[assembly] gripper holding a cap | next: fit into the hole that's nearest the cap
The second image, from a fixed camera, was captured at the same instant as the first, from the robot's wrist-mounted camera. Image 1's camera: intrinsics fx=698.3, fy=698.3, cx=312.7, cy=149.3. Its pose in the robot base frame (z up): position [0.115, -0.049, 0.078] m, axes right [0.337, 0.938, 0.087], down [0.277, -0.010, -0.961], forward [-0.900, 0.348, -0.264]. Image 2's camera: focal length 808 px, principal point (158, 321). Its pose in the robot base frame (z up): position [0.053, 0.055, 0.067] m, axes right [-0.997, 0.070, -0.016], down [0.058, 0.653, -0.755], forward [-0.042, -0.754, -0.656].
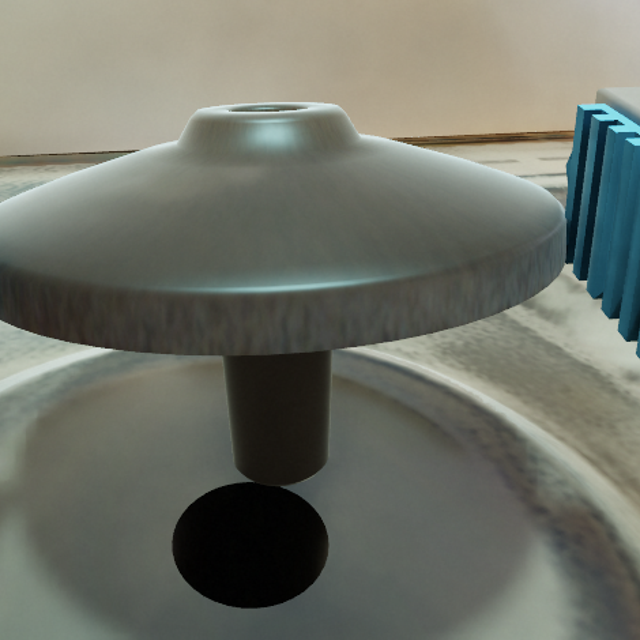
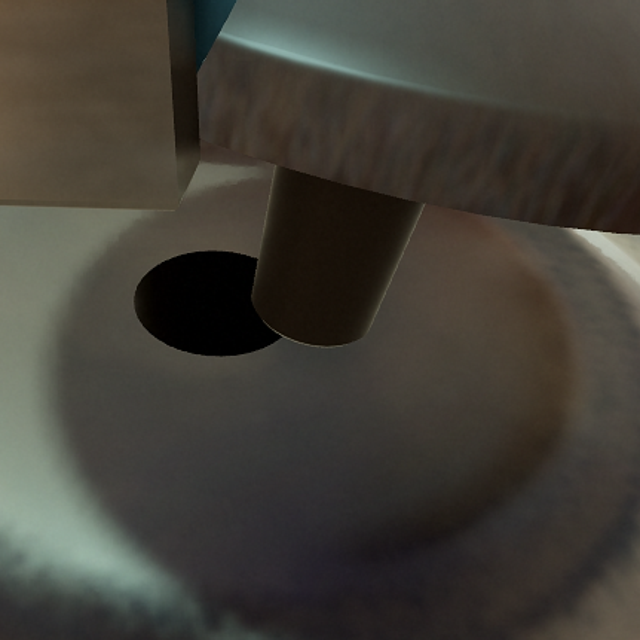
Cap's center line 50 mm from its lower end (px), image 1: (269, 134)
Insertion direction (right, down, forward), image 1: [-0.09, 0.96, 0.26]
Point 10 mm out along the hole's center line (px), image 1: (256, 477)
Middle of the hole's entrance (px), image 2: (215, 299)
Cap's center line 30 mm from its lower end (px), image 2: (382, 69)
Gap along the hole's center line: 3.1 mm
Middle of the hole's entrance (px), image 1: (251, 538)
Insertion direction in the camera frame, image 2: [0.02, 0.75, 0.66]
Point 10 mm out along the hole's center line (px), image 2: (218, 235)
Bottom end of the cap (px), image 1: (281, 459)
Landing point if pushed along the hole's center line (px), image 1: (279, 476)
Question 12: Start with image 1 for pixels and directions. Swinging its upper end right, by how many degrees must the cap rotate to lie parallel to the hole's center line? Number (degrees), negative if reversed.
+6.6
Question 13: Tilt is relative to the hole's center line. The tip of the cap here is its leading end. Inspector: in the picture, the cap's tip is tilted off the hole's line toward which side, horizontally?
Right
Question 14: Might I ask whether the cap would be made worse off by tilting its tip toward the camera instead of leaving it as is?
Yes
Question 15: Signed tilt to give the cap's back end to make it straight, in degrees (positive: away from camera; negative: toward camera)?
-7.0°
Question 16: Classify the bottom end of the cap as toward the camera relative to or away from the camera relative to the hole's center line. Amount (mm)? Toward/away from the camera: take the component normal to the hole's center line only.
Away, 12.2 mm
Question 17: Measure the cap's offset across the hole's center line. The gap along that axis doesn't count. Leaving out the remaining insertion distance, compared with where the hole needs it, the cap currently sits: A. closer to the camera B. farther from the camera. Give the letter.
B
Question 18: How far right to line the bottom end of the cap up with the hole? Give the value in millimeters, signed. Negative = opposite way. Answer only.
-3.4
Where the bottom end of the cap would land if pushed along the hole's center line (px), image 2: (306, 332)
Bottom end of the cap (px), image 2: (309, 313)
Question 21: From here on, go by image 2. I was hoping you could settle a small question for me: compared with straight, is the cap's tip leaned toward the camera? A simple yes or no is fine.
Yes
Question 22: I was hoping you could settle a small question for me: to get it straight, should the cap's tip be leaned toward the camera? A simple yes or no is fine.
No
